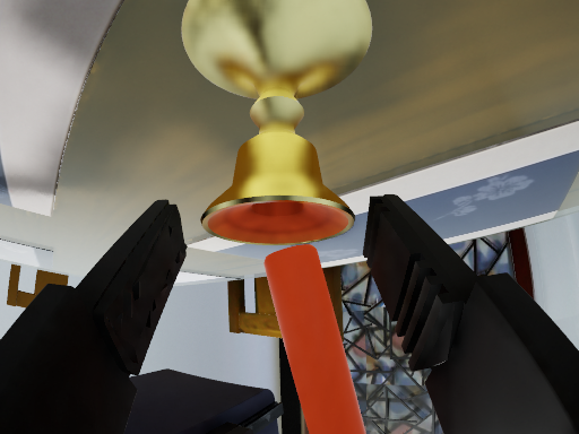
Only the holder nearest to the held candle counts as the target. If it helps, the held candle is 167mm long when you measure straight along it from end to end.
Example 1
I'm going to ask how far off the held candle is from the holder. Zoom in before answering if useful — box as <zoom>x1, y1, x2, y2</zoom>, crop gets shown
<zoom>100, 84, 450, 434</zoom>
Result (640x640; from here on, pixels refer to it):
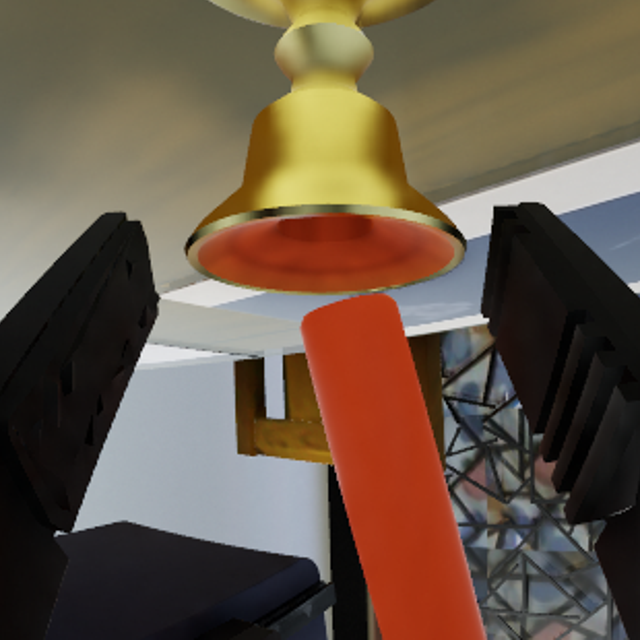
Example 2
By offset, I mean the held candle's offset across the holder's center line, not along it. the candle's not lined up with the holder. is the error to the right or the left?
to the right
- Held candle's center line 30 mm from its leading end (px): (413, 558)
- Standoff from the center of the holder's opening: 6.4 mm
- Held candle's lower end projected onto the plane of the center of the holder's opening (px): (345, 255)
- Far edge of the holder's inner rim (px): (328, 292)
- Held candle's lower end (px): (346, 308)
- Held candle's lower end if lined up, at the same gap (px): (326, 314)
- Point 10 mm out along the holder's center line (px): (327, 344)
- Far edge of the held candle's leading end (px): (345, 318)
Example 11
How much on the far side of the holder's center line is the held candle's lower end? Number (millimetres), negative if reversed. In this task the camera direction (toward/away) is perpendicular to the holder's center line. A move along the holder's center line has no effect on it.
-3.5
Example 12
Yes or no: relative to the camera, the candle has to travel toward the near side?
No
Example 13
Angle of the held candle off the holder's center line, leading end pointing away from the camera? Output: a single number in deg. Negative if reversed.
0.3
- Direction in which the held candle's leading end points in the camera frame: [-0.25, -0.92, 0.31]
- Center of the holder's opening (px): (326, 264)
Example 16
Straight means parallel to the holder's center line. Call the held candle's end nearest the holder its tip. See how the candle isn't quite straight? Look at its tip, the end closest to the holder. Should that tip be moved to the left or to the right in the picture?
Right
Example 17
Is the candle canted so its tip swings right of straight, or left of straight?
Left
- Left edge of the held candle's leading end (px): (297, 320)
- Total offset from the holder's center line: 4.2 mm
